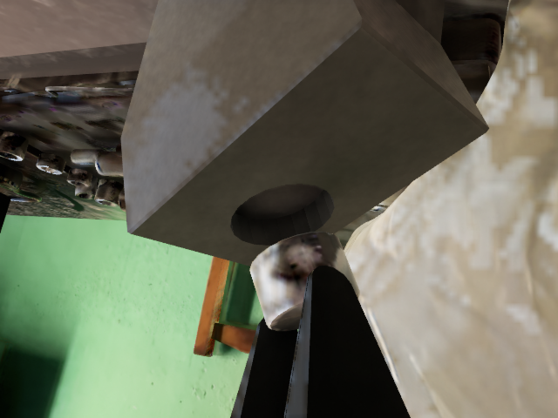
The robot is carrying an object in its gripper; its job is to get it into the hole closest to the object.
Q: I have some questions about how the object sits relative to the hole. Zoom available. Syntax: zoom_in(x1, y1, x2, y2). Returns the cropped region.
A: zoom_in(200, 90, 400, 290)
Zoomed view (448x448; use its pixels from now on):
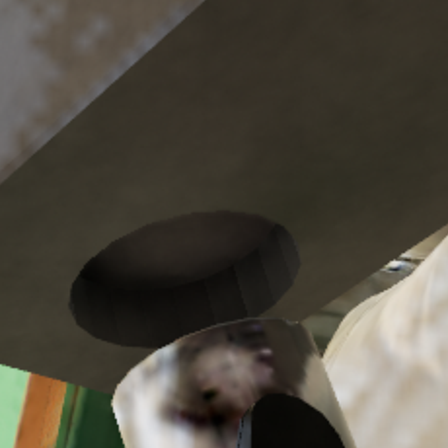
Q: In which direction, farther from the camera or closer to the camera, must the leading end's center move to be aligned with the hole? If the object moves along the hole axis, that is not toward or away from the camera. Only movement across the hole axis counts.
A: Farther
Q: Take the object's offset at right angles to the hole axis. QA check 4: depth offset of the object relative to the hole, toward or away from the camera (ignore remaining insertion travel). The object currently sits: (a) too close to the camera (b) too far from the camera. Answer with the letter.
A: a
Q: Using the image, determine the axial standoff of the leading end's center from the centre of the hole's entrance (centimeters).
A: 1.26 cm
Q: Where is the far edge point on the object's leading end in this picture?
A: (219, 403)
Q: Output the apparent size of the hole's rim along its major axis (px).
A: 236 px
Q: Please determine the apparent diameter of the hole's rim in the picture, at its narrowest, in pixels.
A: 126 px
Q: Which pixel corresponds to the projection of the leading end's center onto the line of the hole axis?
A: (216, 398)
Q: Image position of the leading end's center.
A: (210, 367)
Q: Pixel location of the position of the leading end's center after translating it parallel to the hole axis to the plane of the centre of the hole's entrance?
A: (179, 250)
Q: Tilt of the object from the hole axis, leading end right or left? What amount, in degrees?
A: Left, 5°
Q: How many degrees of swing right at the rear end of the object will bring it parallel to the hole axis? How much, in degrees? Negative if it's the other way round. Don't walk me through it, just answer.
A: -5
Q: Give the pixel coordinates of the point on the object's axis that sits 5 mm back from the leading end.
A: (229, 419)
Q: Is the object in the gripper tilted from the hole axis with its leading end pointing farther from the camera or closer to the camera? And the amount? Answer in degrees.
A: Closer, 6°
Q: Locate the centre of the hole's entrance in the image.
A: (186, 284)
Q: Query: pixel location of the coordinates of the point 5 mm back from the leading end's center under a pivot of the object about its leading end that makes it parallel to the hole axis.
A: (224, 418)
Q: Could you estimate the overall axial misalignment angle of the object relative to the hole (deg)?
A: 8°
